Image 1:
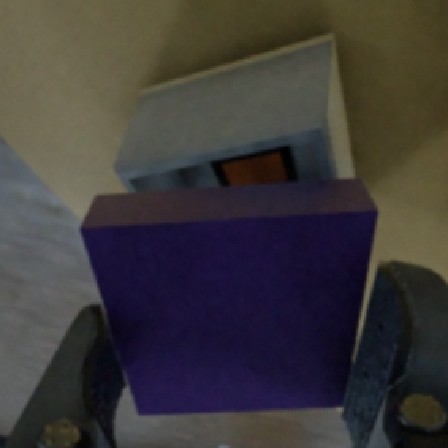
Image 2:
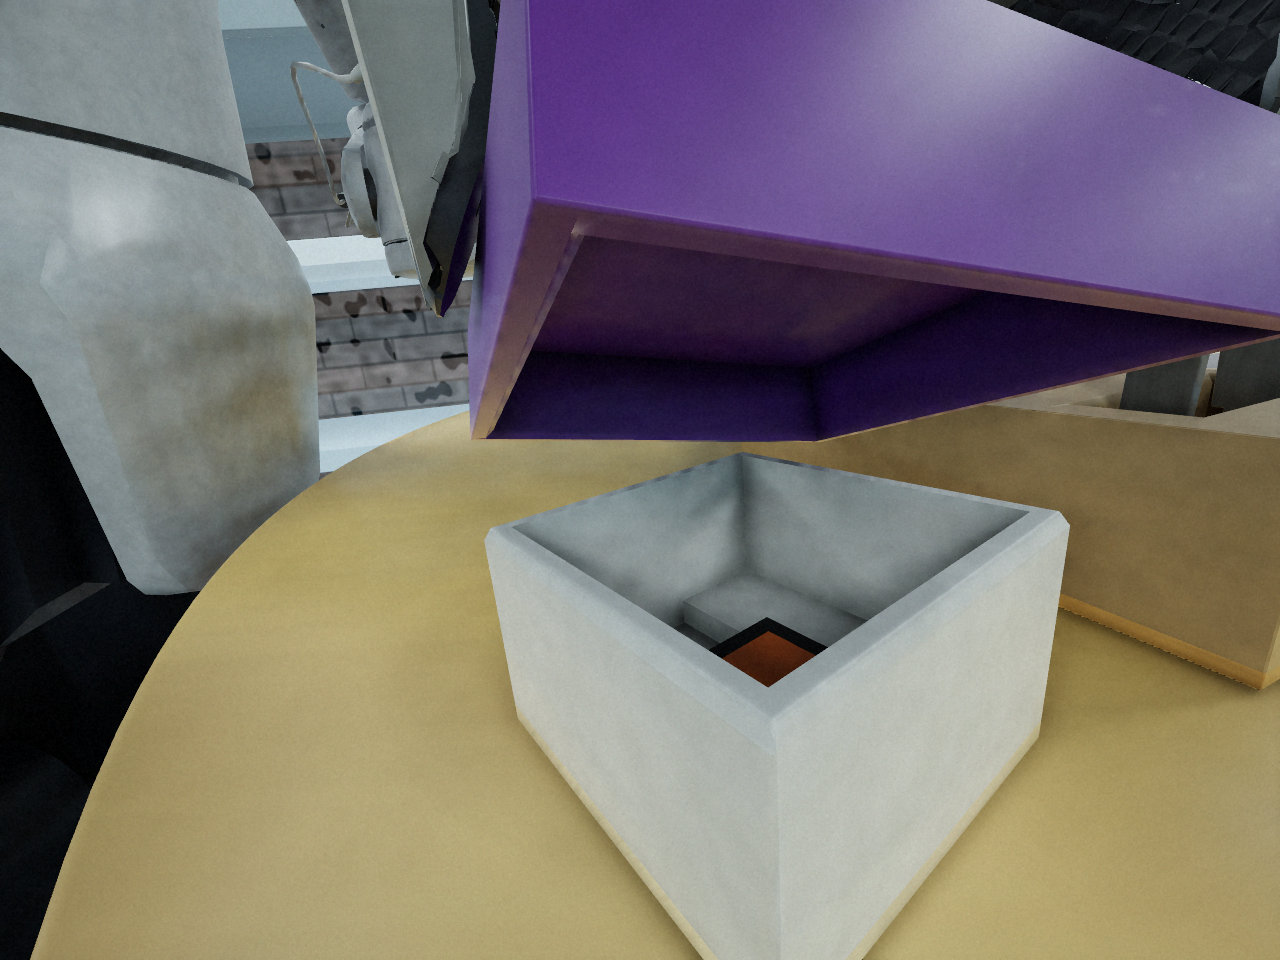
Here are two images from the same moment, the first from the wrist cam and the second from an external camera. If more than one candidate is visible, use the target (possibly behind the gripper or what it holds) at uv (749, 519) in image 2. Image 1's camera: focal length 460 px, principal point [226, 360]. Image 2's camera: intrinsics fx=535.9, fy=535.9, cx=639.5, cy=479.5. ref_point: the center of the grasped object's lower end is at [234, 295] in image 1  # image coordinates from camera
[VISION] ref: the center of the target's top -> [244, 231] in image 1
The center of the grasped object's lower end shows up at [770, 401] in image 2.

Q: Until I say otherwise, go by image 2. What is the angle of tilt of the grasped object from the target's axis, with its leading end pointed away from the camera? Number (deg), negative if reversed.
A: -20.7
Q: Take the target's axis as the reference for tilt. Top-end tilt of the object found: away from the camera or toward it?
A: The top end is tilted 20.7° away from the camera.
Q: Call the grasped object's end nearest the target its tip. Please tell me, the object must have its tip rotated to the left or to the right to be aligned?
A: To the left.
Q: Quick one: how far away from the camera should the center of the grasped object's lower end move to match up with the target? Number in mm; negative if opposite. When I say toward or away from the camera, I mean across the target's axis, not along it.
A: 7
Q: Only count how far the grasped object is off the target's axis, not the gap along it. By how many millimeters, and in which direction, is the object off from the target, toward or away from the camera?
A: 7 mm toward the camera
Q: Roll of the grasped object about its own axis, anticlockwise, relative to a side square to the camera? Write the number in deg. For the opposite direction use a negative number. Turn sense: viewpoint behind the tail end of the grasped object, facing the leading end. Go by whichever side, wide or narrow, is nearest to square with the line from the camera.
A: 34.0
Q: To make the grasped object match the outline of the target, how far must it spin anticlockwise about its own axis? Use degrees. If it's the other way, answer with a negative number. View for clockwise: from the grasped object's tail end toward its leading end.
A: 15.1
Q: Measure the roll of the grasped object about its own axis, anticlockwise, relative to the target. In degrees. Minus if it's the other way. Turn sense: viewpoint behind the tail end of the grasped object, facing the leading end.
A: -15.1
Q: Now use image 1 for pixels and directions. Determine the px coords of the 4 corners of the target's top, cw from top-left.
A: [111, 172], [325, 123], [355, 280], [196, 295]
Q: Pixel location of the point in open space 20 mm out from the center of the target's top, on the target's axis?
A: [235, 285]
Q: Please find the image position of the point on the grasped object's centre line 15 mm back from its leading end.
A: [234, 327]
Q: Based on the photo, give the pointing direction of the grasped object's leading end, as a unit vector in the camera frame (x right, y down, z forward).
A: [0.01, -0.69, 0.72]
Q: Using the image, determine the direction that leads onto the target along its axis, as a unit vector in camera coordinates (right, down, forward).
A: [0.15, -0.88, 0.45]
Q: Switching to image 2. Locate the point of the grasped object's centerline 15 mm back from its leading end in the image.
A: [762, 279]
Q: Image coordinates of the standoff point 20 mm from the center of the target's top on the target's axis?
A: [744, 378]
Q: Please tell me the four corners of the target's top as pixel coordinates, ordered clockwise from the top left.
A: [482, 527], [741, 450], [1070, 510], [773, 731]
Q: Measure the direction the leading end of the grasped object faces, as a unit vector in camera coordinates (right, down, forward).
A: [0.05, 1.00, -0.07]
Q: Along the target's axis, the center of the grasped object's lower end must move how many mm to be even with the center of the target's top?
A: 18 mm
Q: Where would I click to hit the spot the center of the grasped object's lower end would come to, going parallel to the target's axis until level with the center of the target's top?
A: [773, 539]
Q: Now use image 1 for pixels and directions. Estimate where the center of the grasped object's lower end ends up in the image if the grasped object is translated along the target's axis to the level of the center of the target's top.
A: [242, 248]
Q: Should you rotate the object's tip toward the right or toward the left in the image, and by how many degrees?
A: Toward the right, 6.1°
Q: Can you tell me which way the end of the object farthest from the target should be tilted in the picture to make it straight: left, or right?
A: Left
